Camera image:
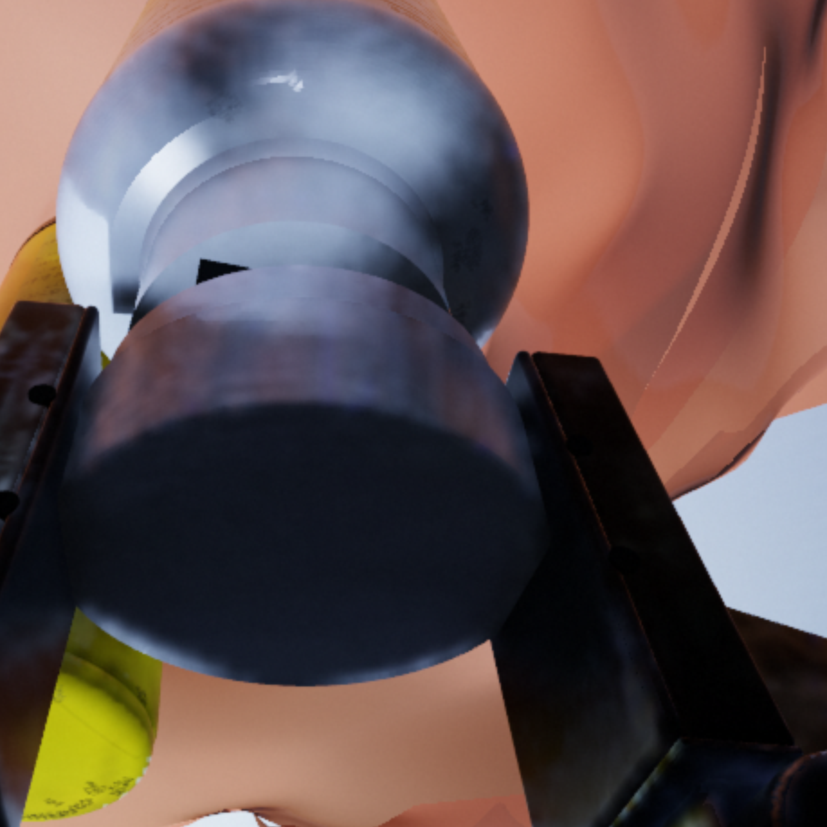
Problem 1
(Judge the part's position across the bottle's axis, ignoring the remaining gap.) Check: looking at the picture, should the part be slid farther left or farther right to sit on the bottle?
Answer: Farther left
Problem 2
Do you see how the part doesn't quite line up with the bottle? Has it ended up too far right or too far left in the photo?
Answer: It's ended up too far right.
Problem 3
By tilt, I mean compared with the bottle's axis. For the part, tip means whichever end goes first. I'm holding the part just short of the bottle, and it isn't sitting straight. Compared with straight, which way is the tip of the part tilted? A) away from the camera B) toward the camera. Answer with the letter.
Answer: B
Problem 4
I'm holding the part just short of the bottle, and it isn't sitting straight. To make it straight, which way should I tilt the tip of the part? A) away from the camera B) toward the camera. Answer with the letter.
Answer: A
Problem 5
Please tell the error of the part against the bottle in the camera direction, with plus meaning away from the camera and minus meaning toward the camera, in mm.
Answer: +2.2 mm
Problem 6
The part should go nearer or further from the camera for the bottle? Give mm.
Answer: Nearer, 2.2 mm.
